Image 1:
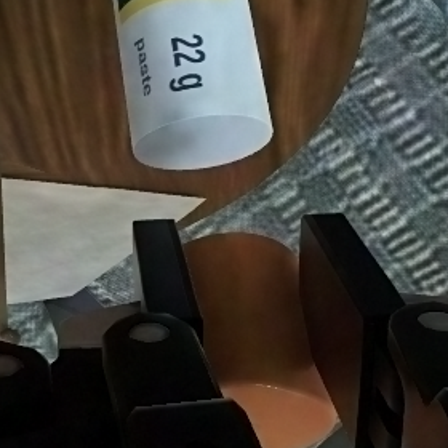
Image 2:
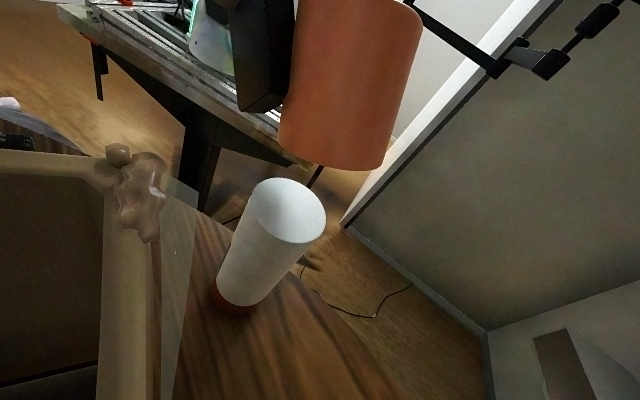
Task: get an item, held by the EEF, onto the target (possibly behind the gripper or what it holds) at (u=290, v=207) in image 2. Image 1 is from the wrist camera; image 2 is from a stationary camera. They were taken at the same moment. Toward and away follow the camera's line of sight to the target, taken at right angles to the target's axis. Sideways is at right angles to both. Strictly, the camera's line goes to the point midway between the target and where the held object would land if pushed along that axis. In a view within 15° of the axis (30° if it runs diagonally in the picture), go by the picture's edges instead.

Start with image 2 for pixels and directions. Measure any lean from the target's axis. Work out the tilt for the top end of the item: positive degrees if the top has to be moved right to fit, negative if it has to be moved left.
+19°
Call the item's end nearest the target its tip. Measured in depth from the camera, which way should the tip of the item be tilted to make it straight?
Away from the camera
